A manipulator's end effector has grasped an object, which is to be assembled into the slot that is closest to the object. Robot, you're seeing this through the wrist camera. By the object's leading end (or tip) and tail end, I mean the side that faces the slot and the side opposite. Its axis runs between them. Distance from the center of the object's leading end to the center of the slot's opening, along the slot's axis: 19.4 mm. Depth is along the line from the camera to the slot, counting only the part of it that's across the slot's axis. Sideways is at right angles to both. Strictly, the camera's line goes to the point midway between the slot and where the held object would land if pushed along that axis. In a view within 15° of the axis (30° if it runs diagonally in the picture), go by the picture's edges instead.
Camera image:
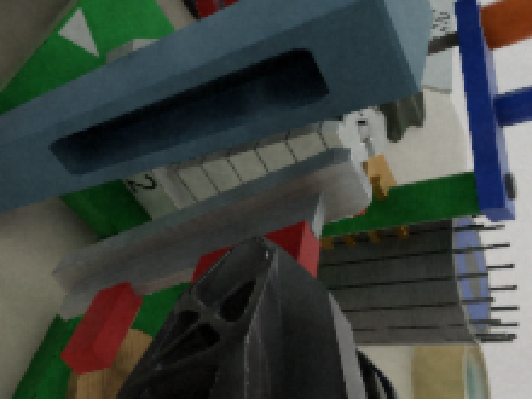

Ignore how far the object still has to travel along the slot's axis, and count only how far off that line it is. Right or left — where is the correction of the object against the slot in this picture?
Left
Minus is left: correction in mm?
-18.2 mm
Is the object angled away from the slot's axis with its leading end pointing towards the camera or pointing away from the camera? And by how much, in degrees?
away, 12 degrees
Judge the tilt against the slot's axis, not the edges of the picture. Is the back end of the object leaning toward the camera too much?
Yes
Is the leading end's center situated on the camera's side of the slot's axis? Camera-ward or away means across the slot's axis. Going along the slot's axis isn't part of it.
no
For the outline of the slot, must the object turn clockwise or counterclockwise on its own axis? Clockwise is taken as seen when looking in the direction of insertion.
clockwise
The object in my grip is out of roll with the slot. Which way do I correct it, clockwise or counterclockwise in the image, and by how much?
Clockwise, by 3°.
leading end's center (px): (193, 228)
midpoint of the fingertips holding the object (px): (252, 274)
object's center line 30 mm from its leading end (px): (150, 322)
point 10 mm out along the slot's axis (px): (148, 149)
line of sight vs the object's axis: 41 degrees
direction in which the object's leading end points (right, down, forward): [0.25, -0.59, 0.77]
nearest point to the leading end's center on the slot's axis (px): (131, 175)
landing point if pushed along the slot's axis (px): (221, 174)
